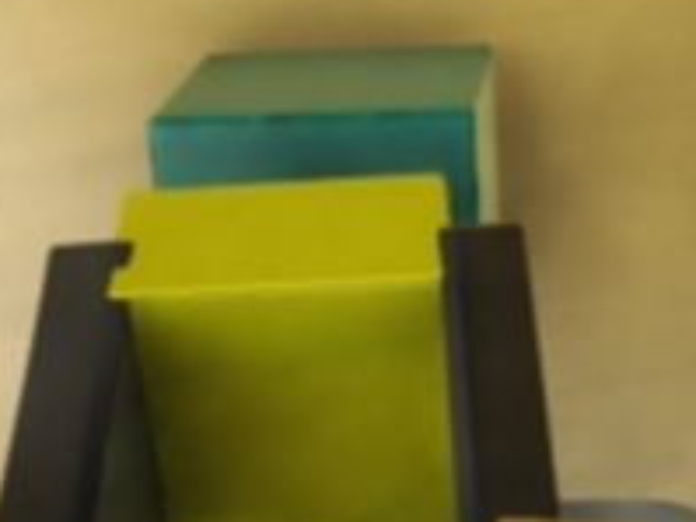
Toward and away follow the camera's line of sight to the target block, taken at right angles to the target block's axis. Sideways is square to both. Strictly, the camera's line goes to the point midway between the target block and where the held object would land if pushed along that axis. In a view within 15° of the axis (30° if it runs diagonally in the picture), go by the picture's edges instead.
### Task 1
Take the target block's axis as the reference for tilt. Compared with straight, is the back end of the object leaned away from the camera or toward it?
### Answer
Away from the camera
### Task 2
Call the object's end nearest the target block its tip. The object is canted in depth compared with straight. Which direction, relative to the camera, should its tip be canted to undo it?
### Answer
Away from the camera
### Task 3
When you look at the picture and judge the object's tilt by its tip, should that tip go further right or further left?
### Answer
The tip should go further right.
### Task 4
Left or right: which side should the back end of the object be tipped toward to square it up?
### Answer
Left
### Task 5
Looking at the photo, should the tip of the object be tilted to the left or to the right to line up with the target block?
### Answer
To the right.
